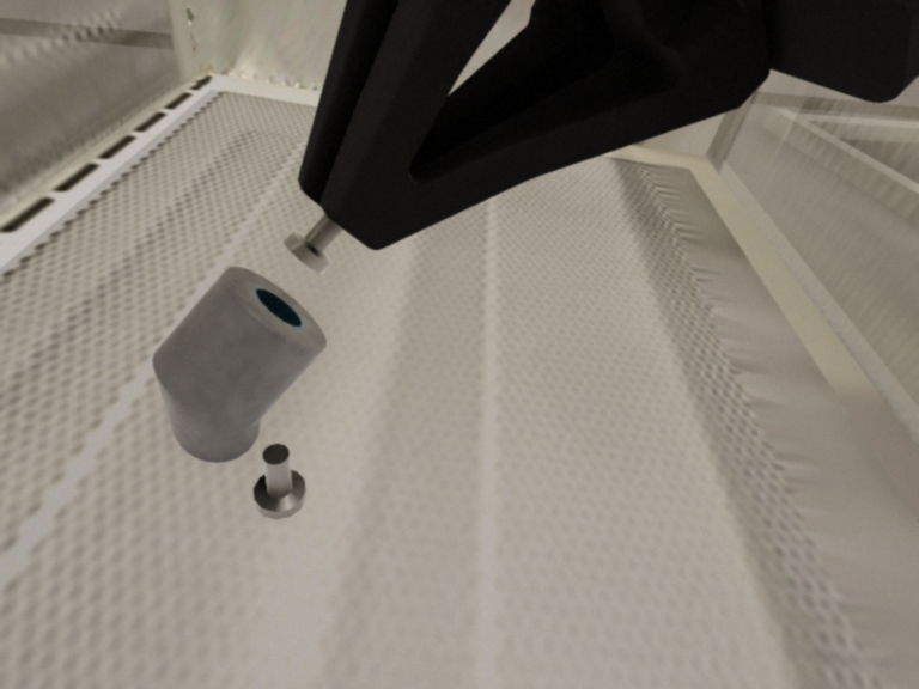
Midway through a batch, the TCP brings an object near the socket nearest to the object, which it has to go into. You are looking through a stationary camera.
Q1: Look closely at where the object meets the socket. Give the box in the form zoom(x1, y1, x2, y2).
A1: zoom(190, 210, 340, 360)
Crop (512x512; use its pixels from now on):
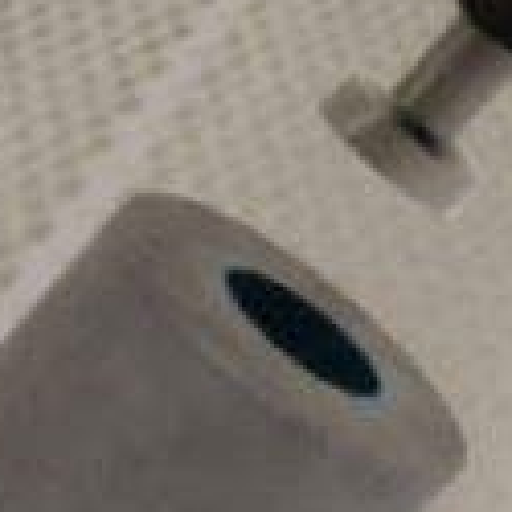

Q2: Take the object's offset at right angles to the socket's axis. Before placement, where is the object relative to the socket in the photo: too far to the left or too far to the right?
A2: It's too far to the left.

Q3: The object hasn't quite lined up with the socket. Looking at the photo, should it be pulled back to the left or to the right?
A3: It should be pulled back to the right.
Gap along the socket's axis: 10 mm
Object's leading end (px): (388, 158)

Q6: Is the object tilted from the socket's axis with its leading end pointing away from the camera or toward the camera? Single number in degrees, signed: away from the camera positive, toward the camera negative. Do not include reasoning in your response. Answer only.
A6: 0
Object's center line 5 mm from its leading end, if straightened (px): (449, 90)
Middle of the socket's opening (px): (305, 332)
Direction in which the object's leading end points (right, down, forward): [-0.68, 0.72, 0.14]
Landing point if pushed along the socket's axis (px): (265, 298)
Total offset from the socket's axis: 3 mm
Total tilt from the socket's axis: 1 deg
